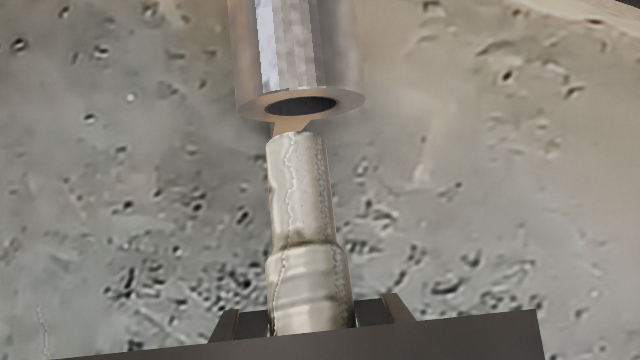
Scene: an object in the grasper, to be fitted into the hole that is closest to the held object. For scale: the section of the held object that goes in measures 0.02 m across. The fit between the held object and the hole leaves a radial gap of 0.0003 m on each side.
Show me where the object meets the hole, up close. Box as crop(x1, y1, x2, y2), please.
crop(100, 0, 440, 340)
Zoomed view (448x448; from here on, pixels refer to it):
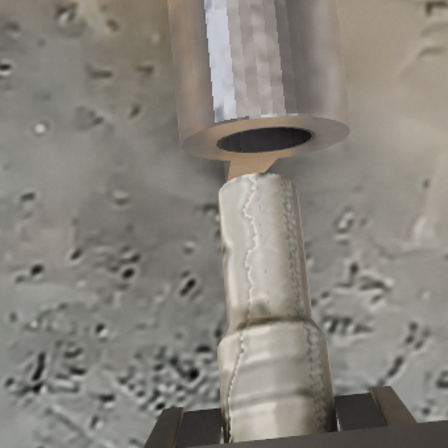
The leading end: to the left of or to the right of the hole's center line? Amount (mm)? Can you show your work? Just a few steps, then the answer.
Leading end at (257, 190), hole at (266, 140)
Gap along the axis ≈ 11.3 mm
Pushed straight in, it lands at (252, 141)
Its miss has a component of 13.5 px left
Scale that way ≈ 4.4 px/mm
Offset = 13.5 / 4.4 = 3.1 mm
Final answer: 3.1 mm left
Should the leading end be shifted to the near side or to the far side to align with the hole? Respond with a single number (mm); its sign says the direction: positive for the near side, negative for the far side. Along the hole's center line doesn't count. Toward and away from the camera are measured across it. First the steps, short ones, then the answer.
Leading end at (257, 190), hole at (266, 140)
Gap along the axis ≈ 11.3 mm
Pushed straight in, it lands at (252, 141)
Its miss has a component of 0.0 px to the near side
Scale that way ≈ 1.08 px/mm
Offset = 0.0 / 1.08 = 0.0 mm
Final answer: 0.0
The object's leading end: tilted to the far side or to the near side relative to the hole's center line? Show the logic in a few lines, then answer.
If it were straight, the object would be seen about 79° from end-on
It's seen about 64° from end-on
Its tail end leans 79 - 64 = 15° to the near side, so its leading end points to the far side
Final answer: Far side
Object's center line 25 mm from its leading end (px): (267, 294)
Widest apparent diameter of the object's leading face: 80 px
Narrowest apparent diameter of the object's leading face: 36 px
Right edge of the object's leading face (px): (297, 186)
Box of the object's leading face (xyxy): [217, 171, 297, 207]
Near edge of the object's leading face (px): (255, 171)
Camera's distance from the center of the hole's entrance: 19.8 cm
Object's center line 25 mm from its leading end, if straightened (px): (268, 300)
